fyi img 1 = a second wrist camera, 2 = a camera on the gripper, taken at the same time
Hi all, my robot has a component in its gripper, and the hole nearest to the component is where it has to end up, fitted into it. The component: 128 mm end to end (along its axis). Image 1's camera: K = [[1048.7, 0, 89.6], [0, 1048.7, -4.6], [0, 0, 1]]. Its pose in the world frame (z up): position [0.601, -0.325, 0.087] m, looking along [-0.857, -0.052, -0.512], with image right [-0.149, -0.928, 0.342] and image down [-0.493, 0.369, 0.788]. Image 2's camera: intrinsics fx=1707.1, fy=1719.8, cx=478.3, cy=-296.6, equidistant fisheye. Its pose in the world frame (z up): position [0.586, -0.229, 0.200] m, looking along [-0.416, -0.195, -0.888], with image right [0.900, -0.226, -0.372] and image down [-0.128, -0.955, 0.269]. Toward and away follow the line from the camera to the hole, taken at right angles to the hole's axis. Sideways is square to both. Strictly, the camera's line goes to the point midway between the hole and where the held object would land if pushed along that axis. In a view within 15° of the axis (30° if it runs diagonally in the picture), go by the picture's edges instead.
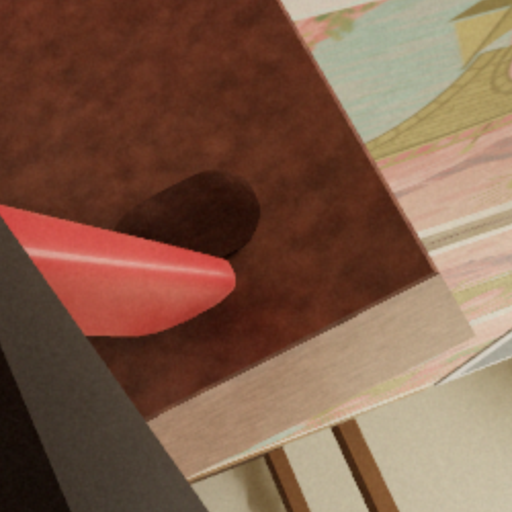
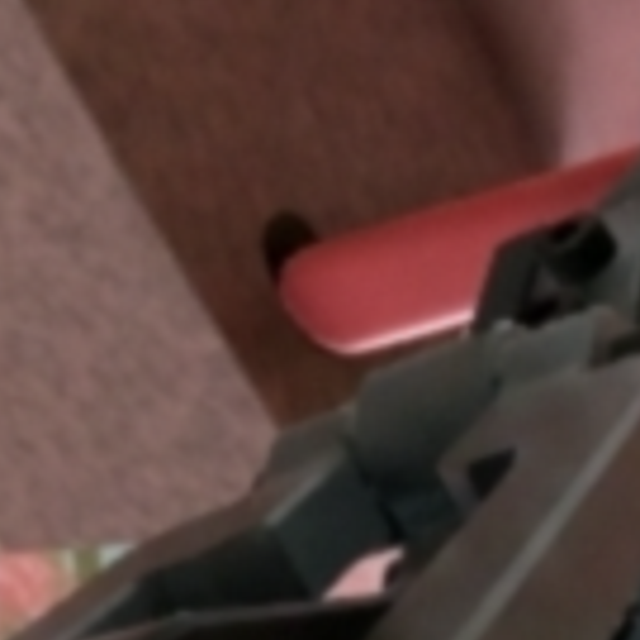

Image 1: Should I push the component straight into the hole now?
Not yet. Swing the component's back end 6° toward the top of the picture, pivoting on its leading end. Shift the component 7 mm toward the top of the picture and 7 mm further from the camera. Then slide it straight in.
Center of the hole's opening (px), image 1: [183, 229]
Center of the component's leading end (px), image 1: [195, 300]
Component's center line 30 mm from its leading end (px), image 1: [84, 285]
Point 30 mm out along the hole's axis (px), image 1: [92, 169]
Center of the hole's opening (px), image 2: [309, 283]
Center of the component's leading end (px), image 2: [295, 311]
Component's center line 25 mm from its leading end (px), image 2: [452, 265]
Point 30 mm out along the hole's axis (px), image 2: [509, 234]
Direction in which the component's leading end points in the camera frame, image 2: [-0.75, 0.42, 0.51]
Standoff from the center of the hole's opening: 4 mm
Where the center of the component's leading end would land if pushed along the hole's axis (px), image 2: [269, 316]
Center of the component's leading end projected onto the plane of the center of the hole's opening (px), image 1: [205, 305]
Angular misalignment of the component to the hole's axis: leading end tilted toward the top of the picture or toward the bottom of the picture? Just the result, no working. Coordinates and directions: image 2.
Down
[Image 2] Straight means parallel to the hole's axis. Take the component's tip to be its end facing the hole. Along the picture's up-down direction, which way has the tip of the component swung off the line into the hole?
Downward
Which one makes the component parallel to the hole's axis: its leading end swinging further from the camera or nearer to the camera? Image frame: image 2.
Nearer
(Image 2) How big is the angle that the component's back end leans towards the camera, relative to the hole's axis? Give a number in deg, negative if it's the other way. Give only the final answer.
+5
